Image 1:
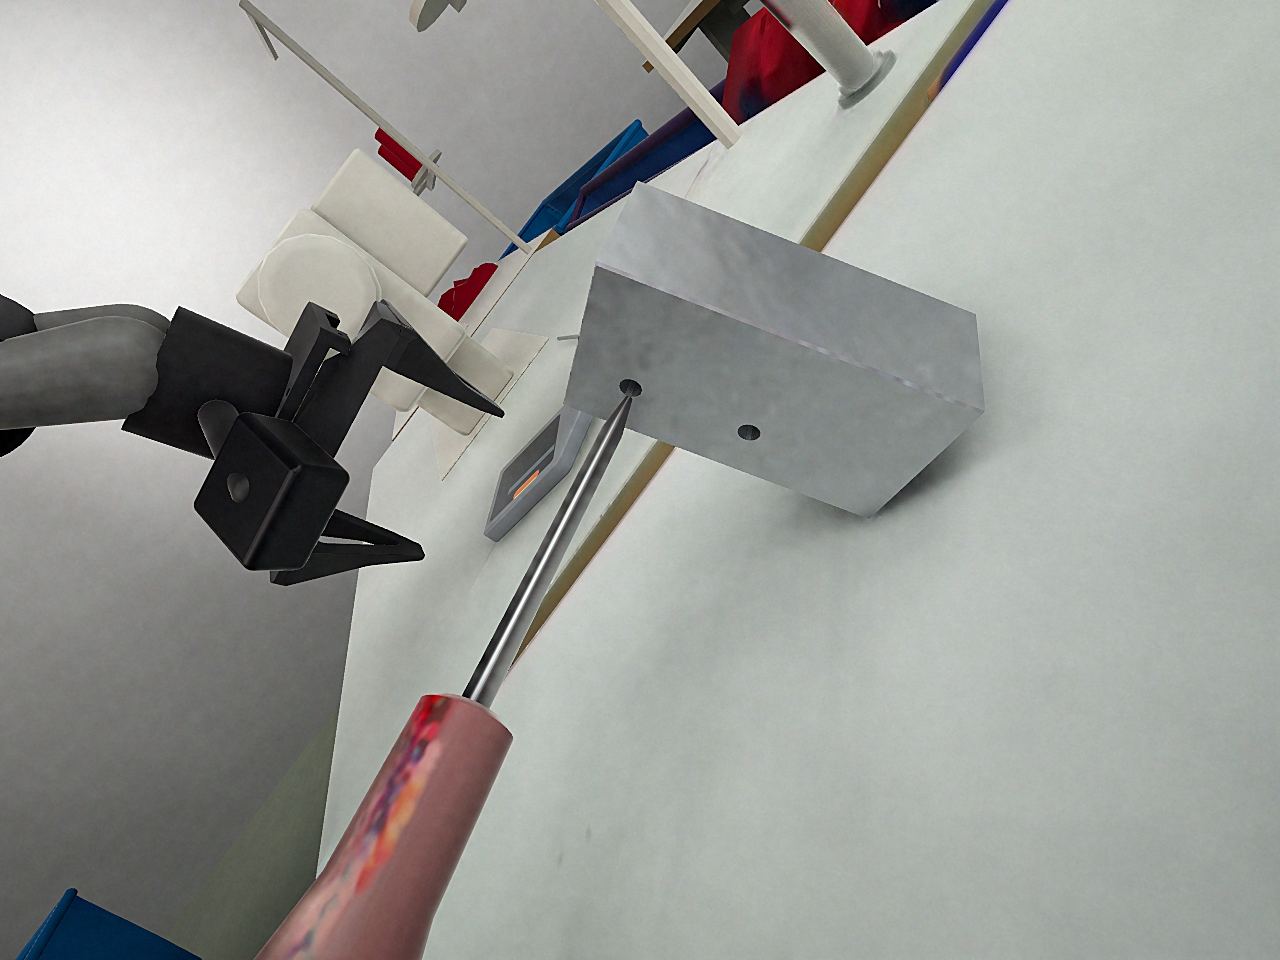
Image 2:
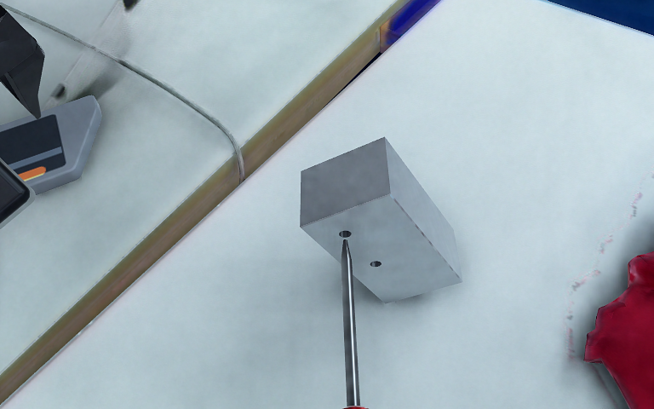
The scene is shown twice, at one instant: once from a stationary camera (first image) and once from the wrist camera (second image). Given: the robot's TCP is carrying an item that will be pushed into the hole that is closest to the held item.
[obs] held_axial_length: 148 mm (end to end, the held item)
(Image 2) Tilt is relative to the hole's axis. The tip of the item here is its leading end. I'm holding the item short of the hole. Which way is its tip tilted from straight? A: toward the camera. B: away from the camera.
B
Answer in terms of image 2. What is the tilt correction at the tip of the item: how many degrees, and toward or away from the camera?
5.0° toward the camera
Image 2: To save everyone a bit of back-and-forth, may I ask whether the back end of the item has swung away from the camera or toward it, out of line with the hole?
Toward
